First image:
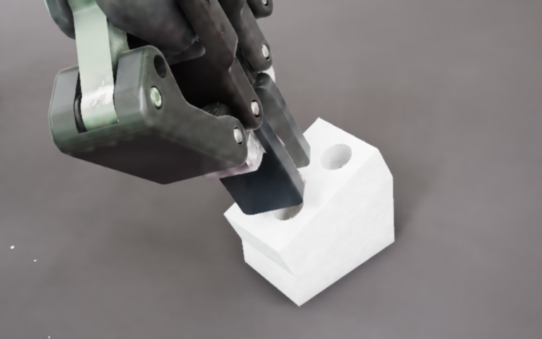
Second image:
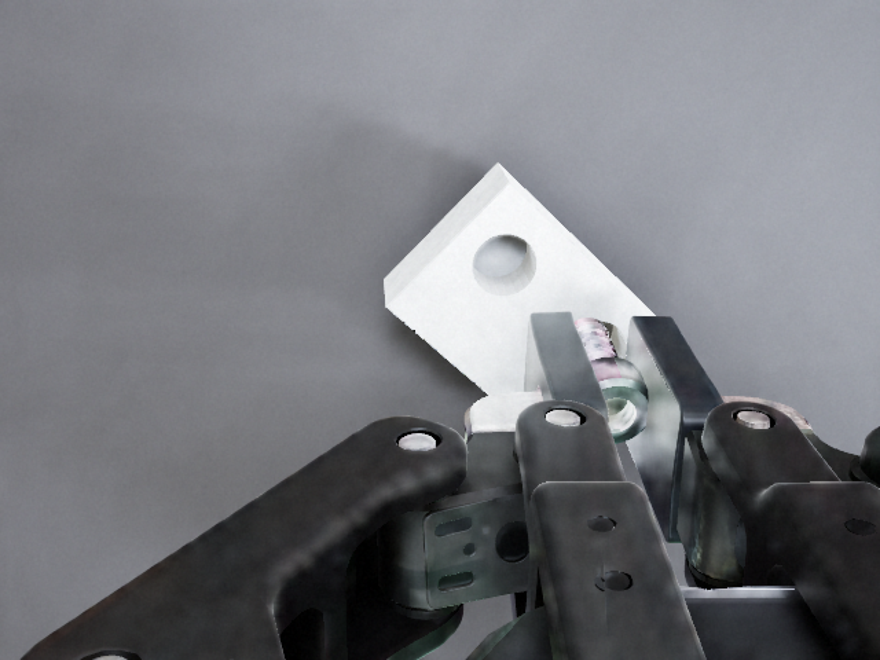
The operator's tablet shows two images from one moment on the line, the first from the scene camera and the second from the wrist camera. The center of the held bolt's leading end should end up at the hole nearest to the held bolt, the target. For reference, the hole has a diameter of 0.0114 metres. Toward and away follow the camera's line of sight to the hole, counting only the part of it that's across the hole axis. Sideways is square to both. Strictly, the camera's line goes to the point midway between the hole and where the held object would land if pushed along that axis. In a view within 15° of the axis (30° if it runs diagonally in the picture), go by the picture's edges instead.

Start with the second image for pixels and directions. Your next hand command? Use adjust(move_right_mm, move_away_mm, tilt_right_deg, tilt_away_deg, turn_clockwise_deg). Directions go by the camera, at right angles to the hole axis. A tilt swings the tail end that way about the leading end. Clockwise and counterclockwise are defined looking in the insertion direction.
adjust(0.5, 6.0, 5, -7, 0)
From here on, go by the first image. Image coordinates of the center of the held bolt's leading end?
[295, 185]
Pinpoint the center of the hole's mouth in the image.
[287, 206]
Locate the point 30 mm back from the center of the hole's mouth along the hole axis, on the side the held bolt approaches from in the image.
[250, 150]
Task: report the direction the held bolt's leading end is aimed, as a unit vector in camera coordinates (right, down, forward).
[0.54, 0.59, 0.61]
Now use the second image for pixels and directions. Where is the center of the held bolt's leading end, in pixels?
[585, 336]
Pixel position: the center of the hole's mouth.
[596, 350]
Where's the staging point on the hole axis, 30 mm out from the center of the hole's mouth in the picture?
[639, 426]
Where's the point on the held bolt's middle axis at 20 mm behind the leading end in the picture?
[609, 402]
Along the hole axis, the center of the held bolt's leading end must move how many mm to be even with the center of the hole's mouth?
5.4 mm
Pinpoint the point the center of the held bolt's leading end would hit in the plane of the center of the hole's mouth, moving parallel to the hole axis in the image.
[579, 325]
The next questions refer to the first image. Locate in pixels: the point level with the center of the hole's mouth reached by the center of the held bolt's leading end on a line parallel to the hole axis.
[301, 195]
